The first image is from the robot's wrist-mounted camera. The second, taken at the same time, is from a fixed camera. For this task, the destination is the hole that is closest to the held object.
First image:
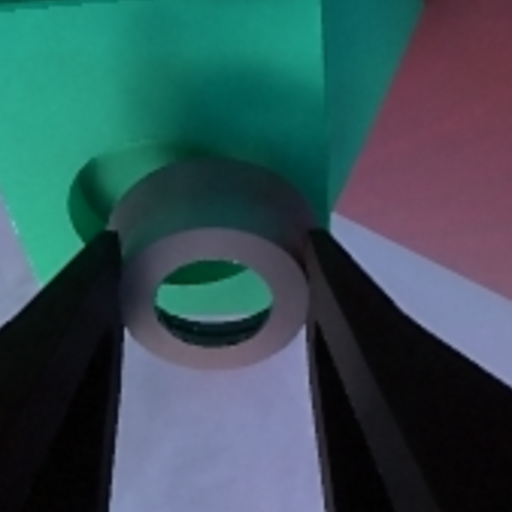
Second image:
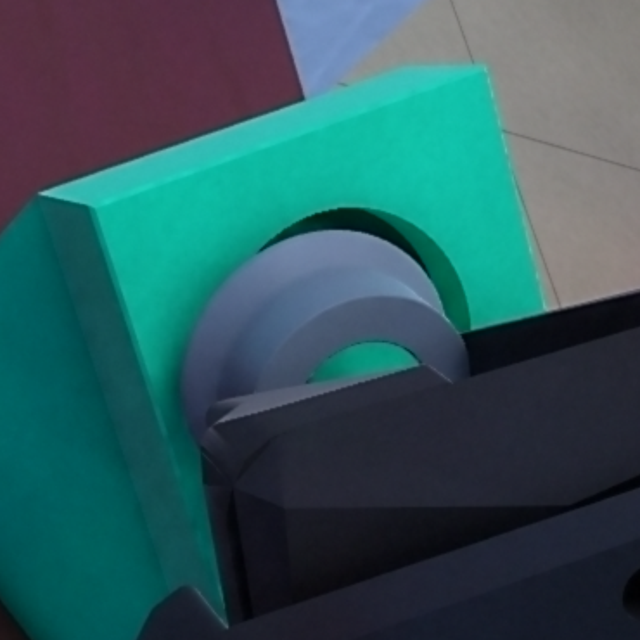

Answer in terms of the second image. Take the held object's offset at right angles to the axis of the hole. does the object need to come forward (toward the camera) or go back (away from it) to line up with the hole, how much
back, 7.0 mm

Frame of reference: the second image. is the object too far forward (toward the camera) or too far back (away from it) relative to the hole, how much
too far forward, 7.0 mm

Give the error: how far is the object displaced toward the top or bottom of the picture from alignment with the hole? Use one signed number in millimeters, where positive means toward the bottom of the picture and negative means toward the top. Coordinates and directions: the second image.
+3.8 mm

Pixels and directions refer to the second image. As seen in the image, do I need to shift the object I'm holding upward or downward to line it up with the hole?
upward

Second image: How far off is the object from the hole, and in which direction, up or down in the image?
3.8 mm down

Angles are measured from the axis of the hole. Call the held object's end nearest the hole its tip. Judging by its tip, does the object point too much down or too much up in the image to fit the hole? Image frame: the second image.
up
